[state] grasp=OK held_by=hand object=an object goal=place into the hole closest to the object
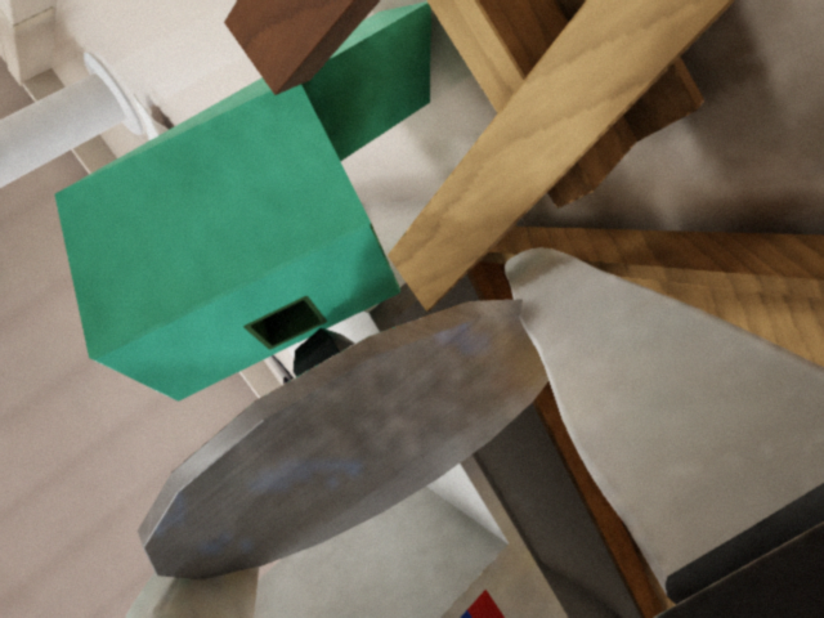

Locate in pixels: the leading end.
(318, 341)
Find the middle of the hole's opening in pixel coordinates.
(287, 323)
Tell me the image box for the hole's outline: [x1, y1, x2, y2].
[249, 299, 322, 346]
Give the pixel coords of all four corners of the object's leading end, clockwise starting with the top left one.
(289, 351), (320, 324), (345, 332), (315, 357)
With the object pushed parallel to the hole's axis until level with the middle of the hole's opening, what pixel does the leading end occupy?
(312, 327)
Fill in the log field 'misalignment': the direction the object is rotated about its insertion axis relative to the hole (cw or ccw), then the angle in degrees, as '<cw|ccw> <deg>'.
ccw 19
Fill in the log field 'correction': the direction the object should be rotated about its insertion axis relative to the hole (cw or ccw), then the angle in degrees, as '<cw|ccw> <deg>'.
cw 19
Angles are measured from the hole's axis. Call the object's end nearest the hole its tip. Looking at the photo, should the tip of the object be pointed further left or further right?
It should be pointed further right.
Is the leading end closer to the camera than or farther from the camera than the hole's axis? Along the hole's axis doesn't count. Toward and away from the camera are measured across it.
Farther
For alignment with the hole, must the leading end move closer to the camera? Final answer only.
Yes
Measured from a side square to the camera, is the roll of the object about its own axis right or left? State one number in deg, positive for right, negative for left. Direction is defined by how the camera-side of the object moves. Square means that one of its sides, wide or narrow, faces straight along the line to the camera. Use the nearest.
-26
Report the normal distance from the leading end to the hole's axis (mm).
6
